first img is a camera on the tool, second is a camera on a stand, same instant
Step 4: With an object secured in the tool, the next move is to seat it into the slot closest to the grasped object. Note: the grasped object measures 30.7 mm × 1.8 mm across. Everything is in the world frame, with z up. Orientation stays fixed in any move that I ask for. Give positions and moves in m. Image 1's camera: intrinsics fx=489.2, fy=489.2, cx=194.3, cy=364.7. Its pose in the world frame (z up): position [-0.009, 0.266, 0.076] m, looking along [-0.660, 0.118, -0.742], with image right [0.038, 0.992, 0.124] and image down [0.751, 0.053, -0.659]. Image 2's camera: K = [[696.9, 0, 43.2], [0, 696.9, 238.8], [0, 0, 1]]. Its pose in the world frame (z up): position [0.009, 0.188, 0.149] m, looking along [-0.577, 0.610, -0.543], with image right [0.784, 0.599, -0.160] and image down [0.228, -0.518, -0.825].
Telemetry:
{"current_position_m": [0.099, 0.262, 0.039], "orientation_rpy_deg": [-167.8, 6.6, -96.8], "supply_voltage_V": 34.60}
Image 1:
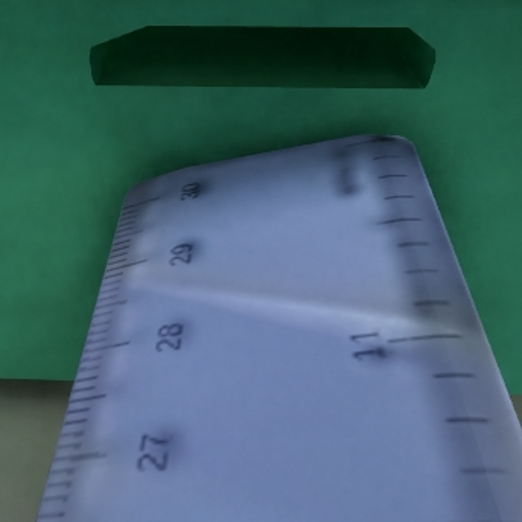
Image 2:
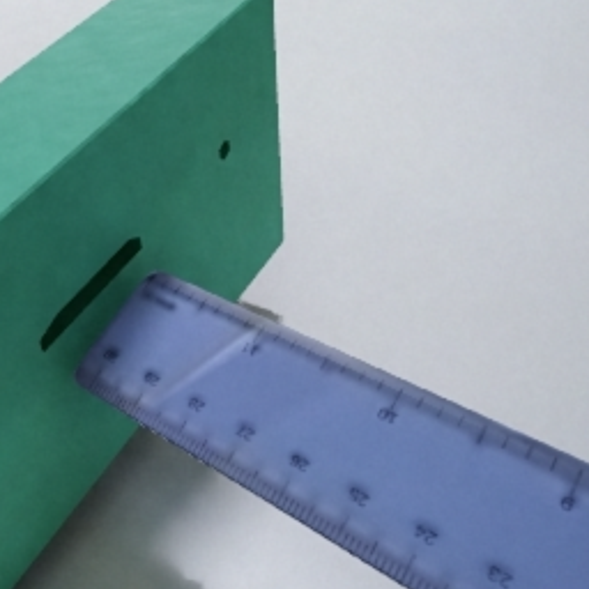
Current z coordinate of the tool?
0.039 m
